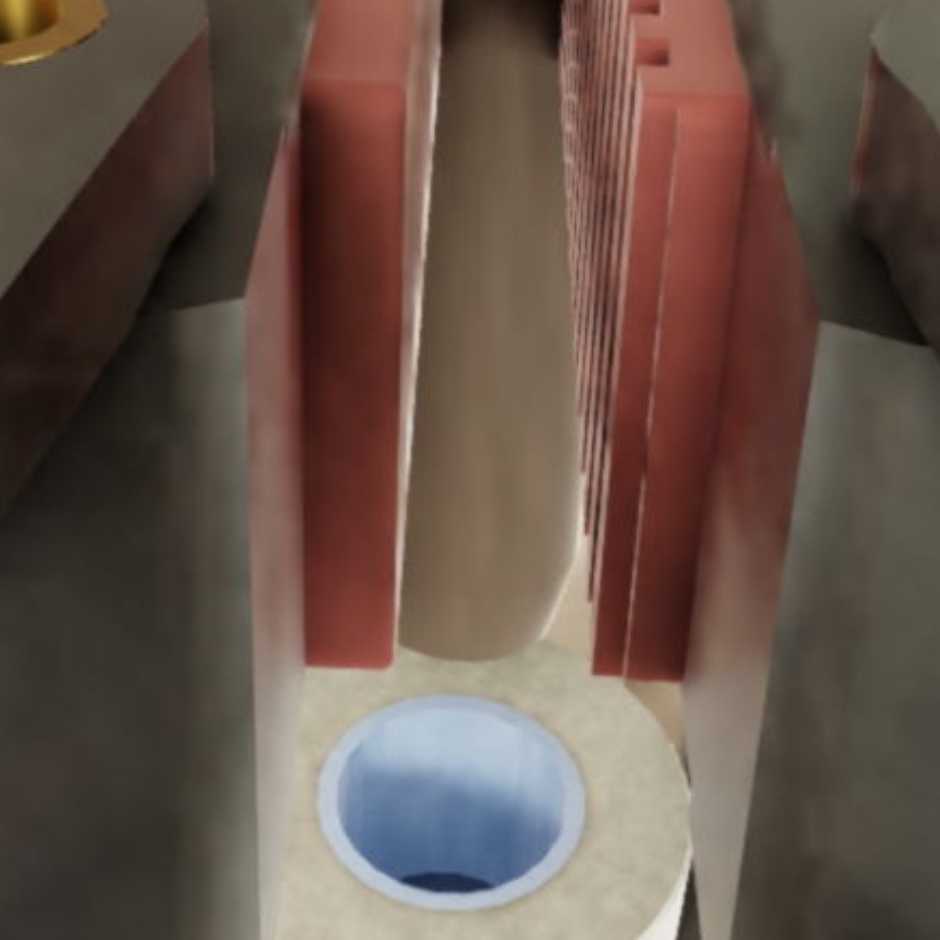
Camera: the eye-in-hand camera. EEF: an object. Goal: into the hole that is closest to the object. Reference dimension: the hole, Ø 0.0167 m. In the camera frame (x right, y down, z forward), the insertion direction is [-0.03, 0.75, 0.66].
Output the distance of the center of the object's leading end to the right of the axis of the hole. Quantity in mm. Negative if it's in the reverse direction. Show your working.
Leading end at (462, 626), hole at (451, 797)
Gap along the axis ≈ 16.2 mm
Pushed straight in, it lands at (452, 775)
Its miss has a component of 0.0 px to the left
Scale that way ≈ 13.67 px/mm
Offset = 0.0 / 13.67 = 0.0 mm
So: 0.0
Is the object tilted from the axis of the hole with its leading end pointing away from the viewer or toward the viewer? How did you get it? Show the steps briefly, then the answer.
If it were straight, the object would be seen about 43° from end-on
It's seen about 58° from end-on
Its tail end leans 58 - 43 = 15° away from the viewer, so its leading end points toward the viewer
So: toward
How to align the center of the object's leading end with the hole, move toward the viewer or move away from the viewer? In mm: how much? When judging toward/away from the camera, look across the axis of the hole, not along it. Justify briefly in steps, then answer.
Leading end at (462, 626), hole at (451, 797)
Gap along the axis ≈ 16.2 mm
Pushed straight in, it lands at (452, 775)
Its miss has a component of 21.4 px away from the viewer
Scale that way ≈ 10.89 px/mm
Offset = 21.4 / 10.89 = 2.0 mm
So: toward, 2.0 mm
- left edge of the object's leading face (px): (372, 620)
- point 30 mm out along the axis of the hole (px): (470, 499)
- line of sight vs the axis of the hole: 38°
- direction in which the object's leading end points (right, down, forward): [-0.04, 0.90, 0.44]
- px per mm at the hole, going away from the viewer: 11.0
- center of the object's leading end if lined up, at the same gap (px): (461, 647)
